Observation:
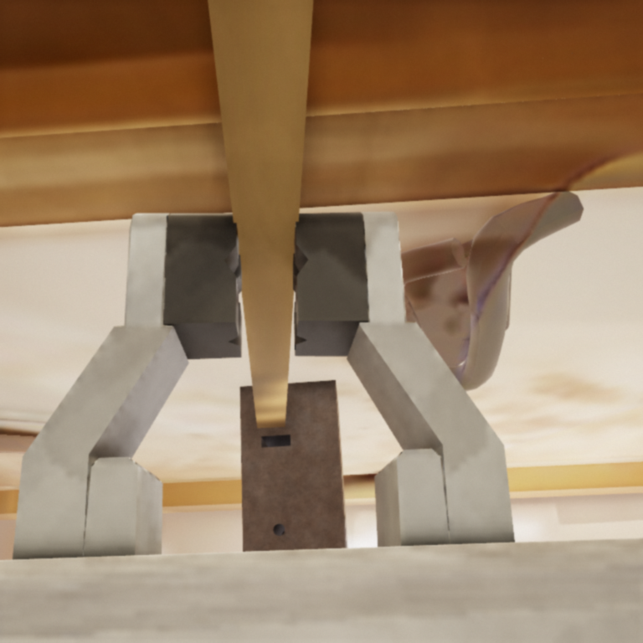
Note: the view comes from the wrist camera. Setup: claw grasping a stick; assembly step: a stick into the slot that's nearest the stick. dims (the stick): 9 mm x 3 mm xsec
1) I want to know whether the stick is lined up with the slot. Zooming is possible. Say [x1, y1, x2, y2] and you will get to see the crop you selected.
[220, 390, 320, 490]
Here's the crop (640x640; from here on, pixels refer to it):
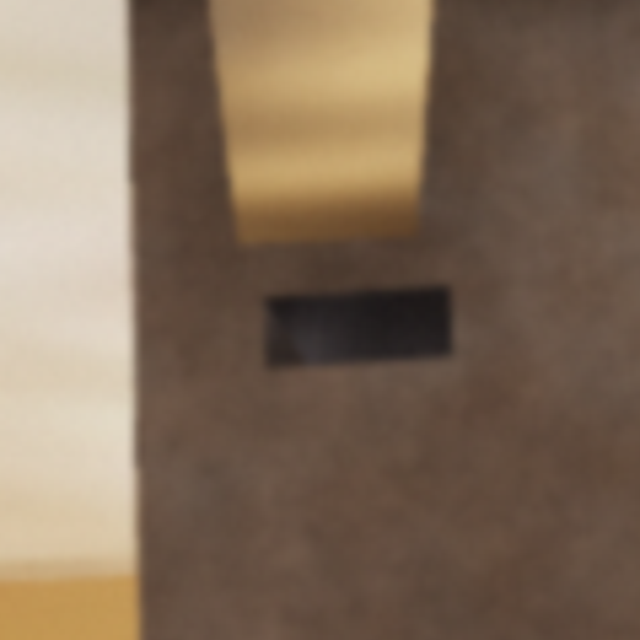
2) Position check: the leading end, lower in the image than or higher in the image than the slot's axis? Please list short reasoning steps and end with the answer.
Leading end at [326, 210], slot at [358, 327]
Gap along the axis ≈ 8.4 mm
Pushed straight in, it lands at [344, 245]
Its miss has a component of 82.5 px up in the image
Scale that way ≈ 19.03 px/mm
Offset = 82.5 / 19.03 = 4.3 mm
Answer: higher
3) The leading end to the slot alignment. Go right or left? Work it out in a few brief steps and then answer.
Leading end at [326, 210], slot at [358, 327]
Gap along the axis ≈ 8.4 mm
Pushed straight in, it lands at [344, 245]
Its miss has a component of 15.1 px left
Scale that way ≈ 19.09 px/mm
Offset = 15.1 / 19.09 = 0.8 mm
Answer: right
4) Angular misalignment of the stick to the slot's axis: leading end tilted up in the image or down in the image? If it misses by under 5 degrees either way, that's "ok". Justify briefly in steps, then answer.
Leading end at [326, 210]
30 mm back along its center line: [323, 73]
If it were straight, that would be at [249, 66]
The difference has a component of 6.8 px down in the image
At about 21.9 px/mm, that's 6.8 / 21.9 = 0.3 mm
Its tail end leans asin(0.3 / 30) = 1° that way, so its leading end points up in the image
Answer: ok
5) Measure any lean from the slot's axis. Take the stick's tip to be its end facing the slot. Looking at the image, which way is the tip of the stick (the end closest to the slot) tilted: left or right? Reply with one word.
left
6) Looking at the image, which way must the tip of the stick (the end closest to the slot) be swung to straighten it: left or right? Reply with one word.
right
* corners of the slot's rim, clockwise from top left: [263, 298], [449, 285], [452, 356], [265, 369]
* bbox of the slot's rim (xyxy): [263, 285, 452, 369]
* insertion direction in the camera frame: [0.05, 0.34, 0.94]
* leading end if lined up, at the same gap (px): [339, 295]
